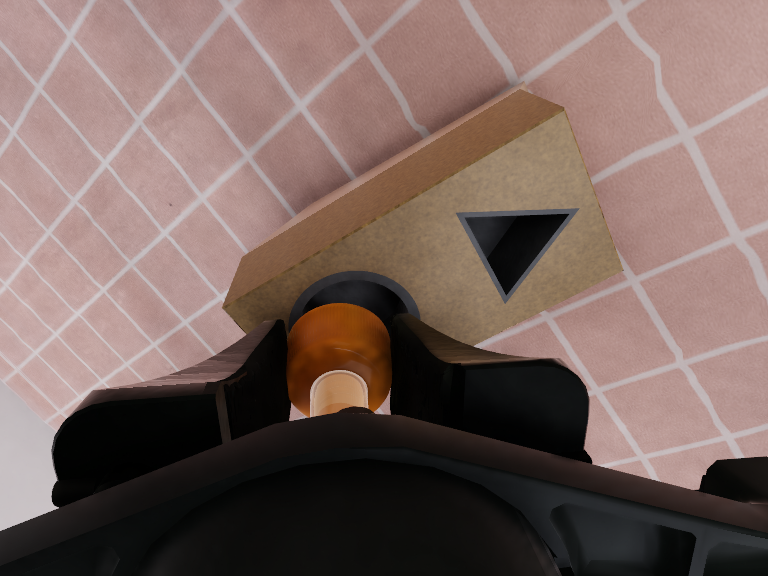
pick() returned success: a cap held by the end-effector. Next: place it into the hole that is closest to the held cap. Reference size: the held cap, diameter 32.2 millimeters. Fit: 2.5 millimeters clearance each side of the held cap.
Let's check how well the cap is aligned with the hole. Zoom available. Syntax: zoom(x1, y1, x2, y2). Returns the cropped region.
zoom(230, 200, 530, 500)
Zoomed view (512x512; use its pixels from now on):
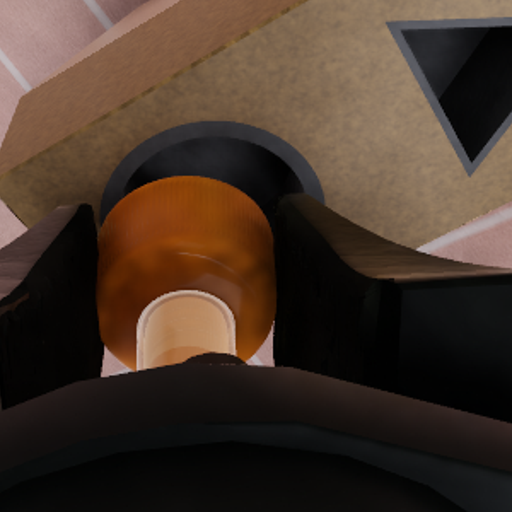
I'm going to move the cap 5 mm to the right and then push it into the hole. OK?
No. Tilt the cap's rear end 3° further from the camera, pivoting on its leading end. Then make that move, and guide it straight in.
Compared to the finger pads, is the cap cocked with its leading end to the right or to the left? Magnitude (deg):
right, 2°
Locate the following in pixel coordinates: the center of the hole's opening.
(213, 220)
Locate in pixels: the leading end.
(186, 248)
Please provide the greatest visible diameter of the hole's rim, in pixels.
192 px
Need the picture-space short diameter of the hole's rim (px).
158 px
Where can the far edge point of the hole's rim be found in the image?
(215, 295)
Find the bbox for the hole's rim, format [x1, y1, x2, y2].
[117, 136, 308, 294]
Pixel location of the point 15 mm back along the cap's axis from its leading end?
(185, 299)
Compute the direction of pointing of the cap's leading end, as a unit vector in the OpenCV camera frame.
[-0.08, -0.46, 0.89]
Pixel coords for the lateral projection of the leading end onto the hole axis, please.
(215, 249)
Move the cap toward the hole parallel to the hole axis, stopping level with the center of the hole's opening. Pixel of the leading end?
(186, 220)
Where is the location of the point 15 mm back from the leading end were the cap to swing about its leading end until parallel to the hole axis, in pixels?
(186, 302)
